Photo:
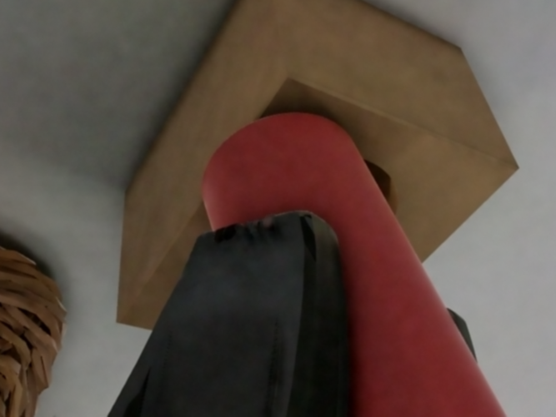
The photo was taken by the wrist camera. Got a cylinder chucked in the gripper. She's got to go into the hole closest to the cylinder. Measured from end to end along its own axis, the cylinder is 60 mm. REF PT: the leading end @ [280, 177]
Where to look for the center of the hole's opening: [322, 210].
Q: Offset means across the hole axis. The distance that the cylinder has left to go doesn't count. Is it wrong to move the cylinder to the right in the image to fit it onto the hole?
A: No
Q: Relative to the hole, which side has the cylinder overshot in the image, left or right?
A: Left
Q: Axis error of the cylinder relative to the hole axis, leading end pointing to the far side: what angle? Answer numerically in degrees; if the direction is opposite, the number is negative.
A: 0.5
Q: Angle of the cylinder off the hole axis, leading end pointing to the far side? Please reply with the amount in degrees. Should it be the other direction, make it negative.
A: 0.5
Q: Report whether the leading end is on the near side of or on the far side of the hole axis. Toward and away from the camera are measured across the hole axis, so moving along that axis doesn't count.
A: Near side
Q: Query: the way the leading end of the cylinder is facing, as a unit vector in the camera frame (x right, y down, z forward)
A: [-0.26, -0.65, 0.72]
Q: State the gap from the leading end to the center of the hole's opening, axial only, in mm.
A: 4
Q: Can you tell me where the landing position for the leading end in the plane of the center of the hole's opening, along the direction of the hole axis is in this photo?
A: [278, 161]
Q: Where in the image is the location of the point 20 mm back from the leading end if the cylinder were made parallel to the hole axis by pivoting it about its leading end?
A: [293, 264]
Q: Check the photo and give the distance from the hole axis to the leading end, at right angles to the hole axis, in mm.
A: 16
